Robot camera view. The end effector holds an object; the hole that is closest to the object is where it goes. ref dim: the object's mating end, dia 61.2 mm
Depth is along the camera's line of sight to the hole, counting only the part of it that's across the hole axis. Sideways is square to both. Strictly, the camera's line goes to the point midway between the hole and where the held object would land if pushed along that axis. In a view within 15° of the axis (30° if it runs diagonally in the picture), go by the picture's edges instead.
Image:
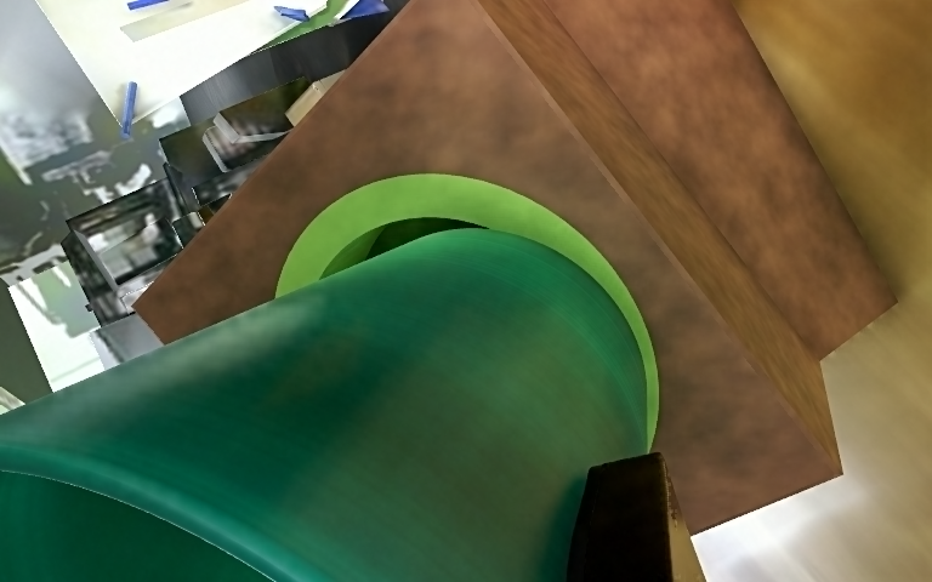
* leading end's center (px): (491, 372)
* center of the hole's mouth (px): (447, 377)
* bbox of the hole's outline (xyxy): [304, 218, 612, 515]
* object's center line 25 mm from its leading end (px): (439, 448)
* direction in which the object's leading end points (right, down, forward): [0.34, -0.36, 0.87]
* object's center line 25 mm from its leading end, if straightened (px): (439, 445)
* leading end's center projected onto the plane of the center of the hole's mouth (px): (502, 355)
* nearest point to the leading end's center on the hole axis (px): (433, 394)
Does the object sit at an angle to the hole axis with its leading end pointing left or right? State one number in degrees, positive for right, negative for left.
-1
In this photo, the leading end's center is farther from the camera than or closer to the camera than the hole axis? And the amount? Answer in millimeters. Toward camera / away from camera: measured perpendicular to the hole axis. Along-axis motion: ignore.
12 mm closer
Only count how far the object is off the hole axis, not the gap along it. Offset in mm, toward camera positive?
12 mm
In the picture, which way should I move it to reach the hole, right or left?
left
